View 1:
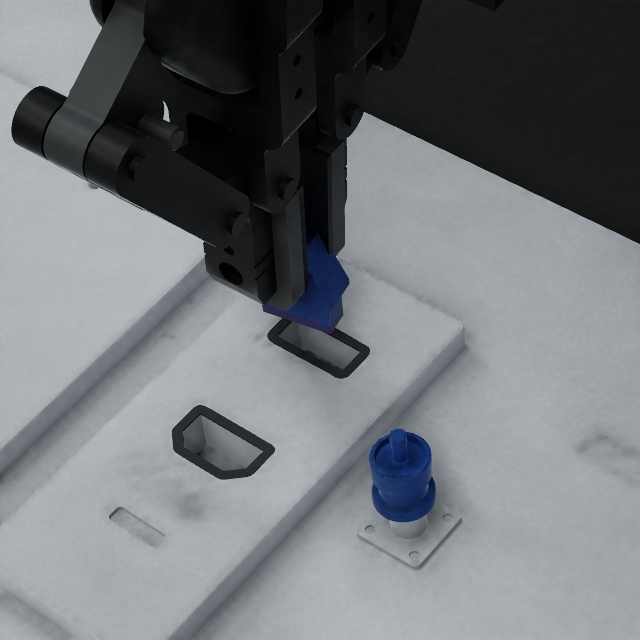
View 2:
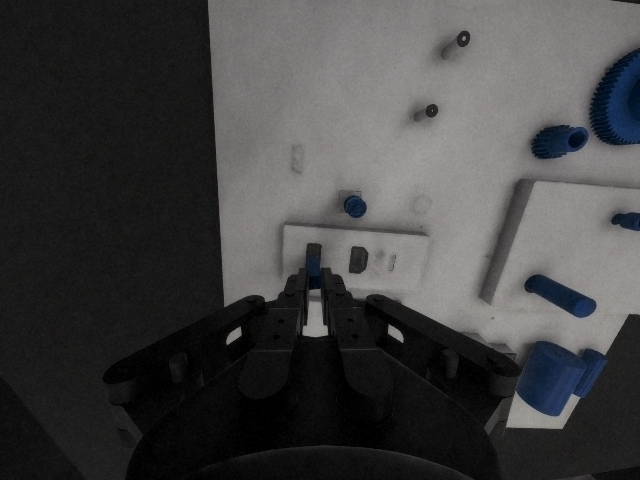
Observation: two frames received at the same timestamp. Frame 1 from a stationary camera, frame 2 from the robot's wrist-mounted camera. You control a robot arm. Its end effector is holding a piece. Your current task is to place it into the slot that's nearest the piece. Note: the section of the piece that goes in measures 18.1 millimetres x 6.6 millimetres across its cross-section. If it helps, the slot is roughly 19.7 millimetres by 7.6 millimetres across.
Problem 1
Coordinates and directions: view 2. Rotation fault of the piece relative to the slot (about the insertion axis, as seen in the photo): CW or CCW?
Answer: CCW
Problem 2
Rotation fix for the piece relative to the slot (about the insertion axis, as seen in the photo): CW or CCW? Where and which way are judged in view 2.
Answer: CW
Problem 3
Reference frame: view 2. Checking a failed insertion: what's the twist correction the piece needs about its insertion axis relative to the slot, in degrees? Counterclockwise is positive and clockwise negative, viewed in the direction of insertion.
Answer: -11°
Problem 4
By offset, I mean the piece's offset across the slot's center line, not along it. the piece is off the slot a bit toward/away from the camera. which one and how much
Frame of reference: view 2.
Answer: away, 3 mm
